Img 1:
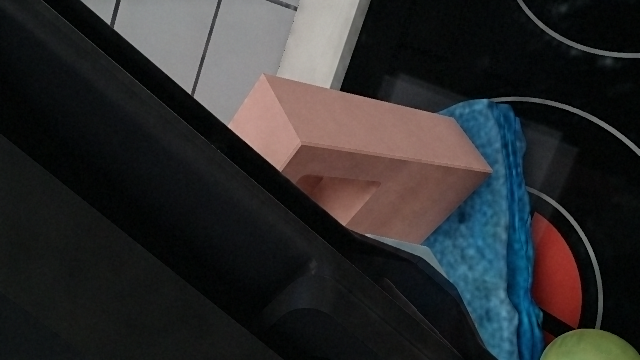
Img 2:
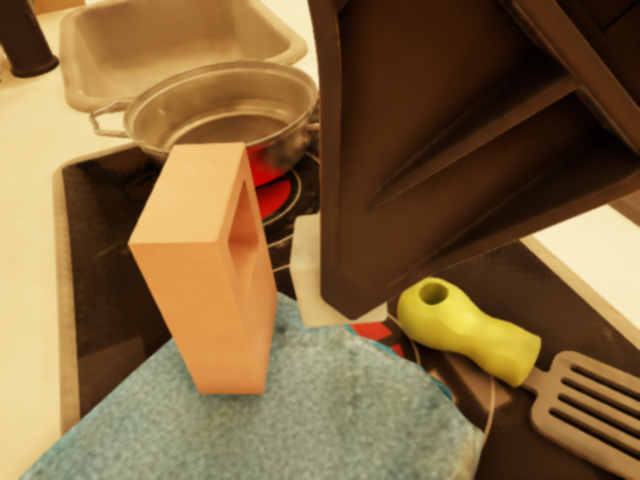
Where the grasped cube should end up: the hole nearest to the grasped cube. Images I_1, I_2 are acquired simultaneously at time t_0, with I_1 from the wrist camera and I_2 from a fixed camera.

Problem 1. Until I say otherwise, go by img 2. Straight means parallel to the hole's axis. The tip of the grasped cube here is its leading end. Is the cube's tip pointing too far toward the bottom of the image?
Yes

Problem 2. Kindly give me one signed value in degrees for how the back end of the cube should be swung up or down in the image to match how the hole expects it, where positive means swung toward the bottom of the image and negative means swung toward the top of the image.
+5°

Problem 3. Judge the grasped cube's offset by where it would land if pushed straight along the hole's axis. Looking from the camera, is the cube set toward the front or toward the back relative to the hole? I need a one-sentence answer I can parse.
It is set toward the back.

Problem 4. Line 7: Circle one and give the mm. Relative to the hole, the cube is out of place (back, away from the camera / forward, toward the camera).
Back, away from the camera, 6 mm

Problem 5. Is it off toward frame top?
No

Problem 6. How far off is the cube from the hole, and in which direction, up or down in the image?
9 mm down

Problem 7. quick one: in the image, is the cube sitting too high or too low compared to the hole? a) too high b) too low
b
